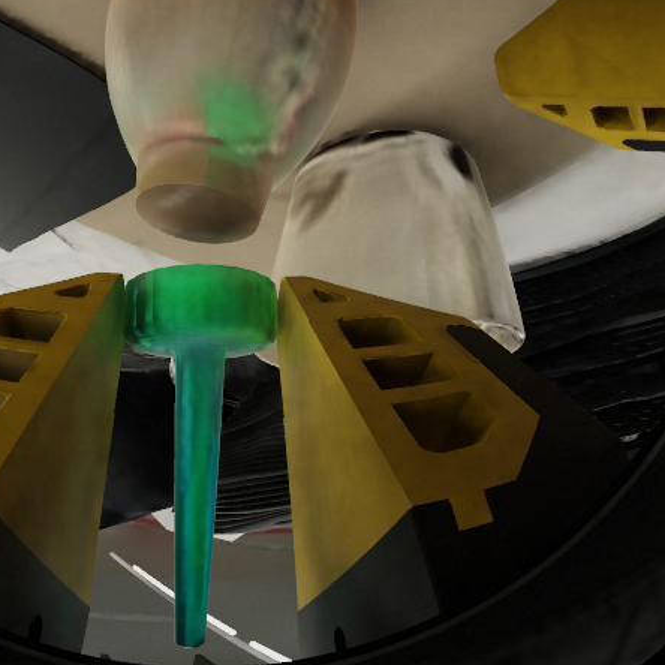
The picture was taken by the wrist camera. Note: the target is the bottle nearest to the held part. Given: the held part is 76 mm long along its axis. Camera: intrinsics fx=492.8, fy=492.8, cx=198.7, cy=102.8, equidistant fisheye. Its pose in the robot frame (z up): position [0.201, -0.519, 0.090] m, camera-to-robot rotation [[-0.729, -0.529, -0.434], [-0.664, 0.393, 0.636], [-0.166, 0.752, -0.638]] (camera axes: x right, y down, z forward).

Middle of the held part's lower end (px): [200, 290]
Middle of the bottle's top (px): [196, 217]
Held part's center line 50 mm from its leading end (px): [200, 529]
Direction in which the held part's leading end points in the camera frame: [0.00, -0.76, 0.65]
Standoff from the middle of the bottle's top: 9.4 mm
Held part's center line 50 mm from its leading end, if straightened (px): [155, 524]
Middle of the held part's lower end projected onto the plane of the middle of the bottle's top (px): [207, 250]
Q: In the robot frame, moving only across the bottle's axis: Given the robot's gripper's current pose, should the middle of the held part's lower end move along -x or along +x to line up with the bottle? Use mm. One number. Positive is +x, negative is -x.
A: 12.1
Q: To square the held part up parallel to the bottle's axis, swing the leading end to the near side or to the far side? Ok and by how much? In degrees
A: Near side, 1°
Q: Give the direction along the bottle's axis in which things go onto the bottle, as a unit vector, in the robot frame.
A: [0.00, 0.00, -1.00]
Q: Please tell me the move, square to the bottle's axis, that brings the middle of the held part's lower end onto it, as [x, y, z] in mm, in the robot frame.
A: [12.1, -9.7, 0.0]
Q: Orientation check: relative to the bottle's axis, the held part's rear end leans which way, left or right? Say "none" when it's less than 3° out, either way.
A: Right
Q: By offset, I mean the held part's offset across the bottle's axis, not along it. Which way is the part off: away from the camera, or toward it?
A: away
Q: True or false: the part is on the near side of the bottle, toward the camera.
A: False
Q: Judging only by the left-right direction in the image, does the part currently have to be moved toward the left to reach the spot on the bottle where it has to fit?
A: Yes
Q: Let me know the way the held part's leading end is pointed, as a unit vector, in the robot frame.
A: [0.12, 0.12, -0.99]
